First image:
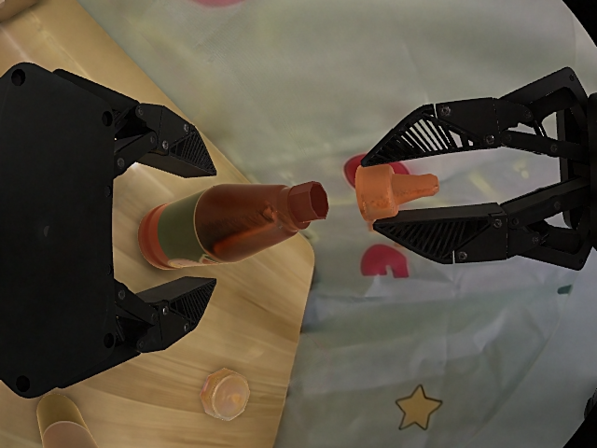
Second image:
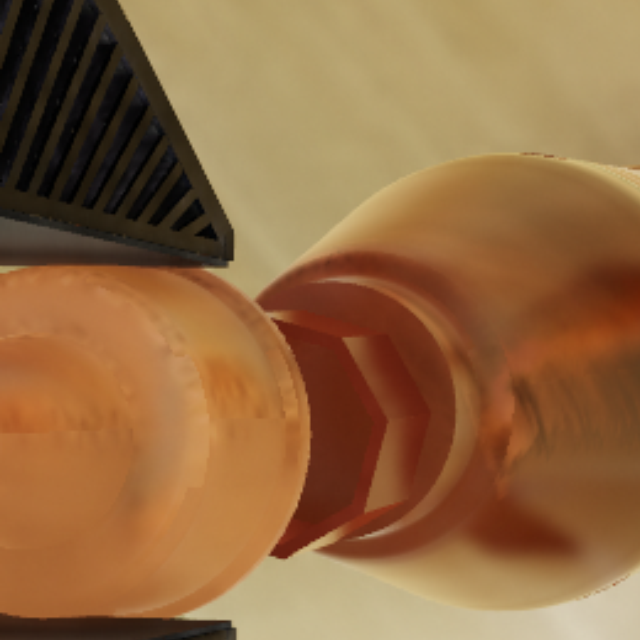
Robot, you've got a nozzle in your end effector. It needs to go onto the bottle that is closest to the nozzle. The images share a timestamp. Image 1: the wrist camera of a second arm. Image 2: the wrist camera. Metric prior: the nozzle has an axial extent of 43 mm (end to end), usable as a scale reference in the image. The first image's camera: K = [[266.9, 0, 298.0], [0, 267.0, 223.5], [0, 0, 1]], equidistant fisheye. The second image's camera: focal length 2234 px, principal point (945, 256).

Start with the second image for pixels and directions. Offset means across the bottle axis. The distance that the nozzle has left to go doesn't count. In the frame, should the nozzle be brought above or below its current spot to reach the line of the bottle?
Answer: Below
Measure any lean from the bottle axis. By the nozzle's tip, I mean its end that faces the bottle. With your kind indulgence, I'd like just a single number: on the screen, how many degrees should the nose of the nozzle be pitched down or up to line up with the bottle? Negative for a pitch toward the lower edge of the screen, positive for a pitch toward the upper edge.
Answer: +4°
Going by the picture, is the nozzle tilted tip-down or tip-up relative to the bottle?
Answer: tip-down
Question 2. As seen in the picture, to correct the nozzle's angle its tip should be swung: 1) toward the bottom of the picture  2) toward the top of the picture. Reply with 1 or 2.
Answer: 2
